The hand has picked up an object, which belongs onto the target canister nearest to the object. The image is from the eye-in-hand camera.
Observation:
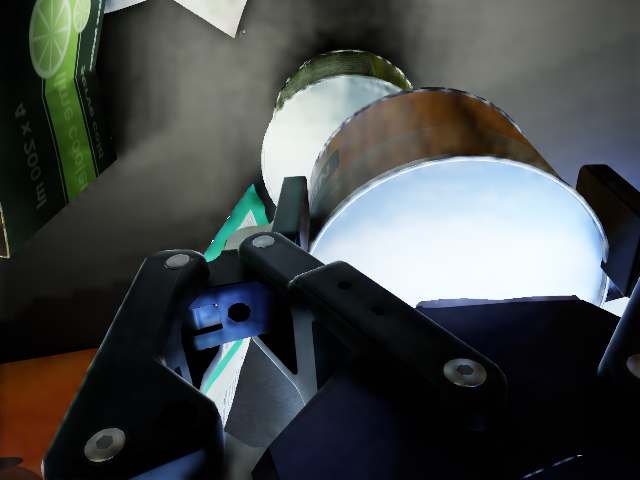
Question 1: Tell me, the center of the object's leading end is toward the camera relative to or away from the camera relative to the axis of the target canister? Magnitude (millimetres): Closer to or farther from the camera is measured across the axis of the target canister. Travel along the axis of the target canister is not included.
Toward, 2.6 mm
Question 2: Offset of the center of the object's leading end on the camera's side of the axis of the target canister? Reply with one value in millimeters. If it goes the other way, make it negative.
+2.6
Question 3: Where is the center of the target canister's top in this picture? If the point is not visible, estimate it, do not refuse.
[349, 165]
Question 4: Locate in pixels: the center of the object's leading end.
[420, 199]
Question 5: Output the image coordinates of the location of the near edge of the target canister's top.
[329, 76]
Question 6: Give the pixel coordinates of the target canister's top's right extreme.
[439, 145]
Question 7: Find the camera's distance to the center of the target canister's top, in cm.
25.6 cm
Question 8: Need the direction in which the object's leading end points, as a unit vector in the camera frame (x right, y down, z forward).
[0.02, -0.52, 0.86]
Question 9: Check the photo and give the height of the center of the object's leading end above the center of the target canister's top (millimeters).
55.9 mm
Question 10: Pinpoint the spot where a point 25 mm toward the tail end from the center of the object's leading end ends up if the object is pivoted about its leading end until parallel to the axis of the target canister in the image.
[431, 231]
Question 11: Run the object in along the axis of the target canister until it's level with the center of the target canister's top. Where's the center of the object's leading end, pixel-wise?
[402, 148]
